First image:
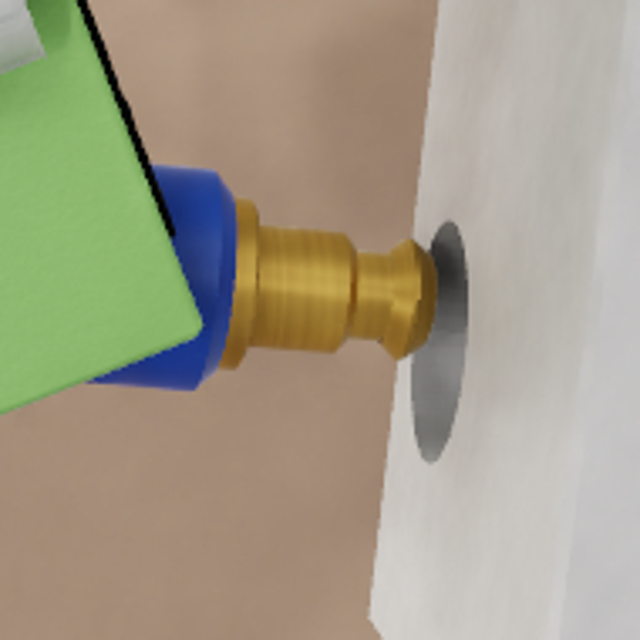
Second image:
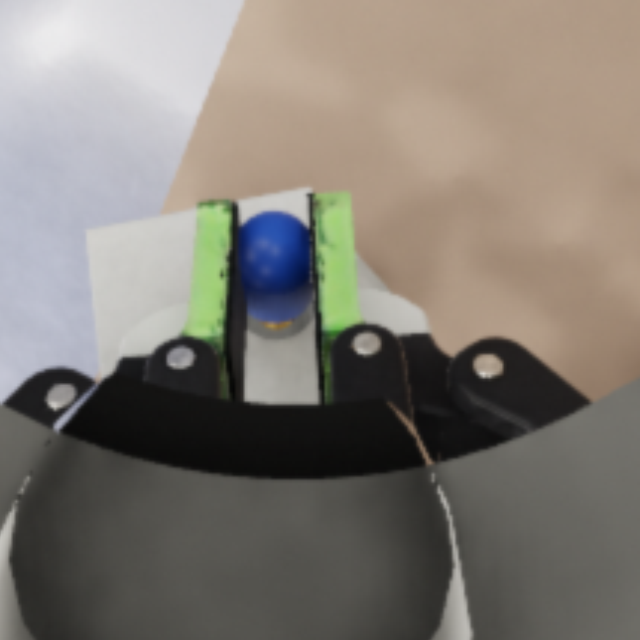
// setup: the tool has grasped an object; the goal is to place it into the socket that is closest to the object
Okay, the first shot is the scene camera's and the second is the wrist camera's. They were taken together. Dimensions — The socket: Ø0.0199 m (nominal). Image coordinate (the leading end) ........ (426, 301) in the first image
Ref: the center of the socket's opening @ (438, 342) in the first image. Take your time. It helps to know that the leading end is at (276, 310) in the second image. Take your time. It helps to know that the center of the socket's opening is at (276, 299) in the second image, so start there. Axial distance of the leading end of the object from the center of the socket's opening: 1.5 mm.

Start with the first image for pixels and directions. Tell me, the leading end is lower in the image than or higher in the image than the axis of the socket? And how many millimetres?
Higher, 3.2 mm

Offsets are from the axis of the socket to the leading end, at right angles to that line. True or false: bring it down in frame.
True

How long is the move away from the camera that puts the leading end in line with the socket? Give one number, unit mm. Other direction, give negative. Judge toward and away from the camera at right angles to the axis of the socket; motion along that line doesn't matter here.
+1.1

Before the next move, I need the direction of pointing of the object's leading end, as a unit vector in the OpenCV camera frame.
[0.99, 0.09, 0.08]

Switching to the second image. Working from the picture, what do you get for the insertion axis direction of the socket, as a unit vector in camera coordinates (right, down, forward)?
[-0.03, 0.55, 0.83]

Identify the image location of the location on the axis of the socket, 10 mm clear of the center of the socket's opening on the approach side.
(276, 283)

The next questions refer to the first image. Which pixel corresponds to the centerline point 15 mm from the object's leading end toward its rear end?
(244, 284)

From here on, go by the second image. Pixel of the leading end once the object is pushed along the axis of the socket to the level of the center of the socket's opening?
(276, 312)

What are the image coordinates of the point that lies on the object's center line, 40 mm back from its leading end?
(273, 244)

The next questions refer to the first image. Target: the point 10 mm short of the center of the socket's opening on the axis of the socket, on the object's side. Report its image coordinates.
(317, 332)

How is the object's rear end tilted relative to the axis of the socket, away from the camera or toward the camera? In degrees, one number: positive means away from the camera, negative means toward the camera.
-1

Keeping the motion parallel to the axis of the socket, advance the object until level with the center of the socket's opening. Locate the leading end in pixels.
(444, 302)

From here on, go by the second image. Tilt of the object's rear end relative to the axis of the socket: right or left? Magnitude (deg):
Left, 1 degree

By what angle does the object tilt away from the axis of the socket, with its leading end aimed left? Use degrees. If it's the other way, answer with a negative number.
-1
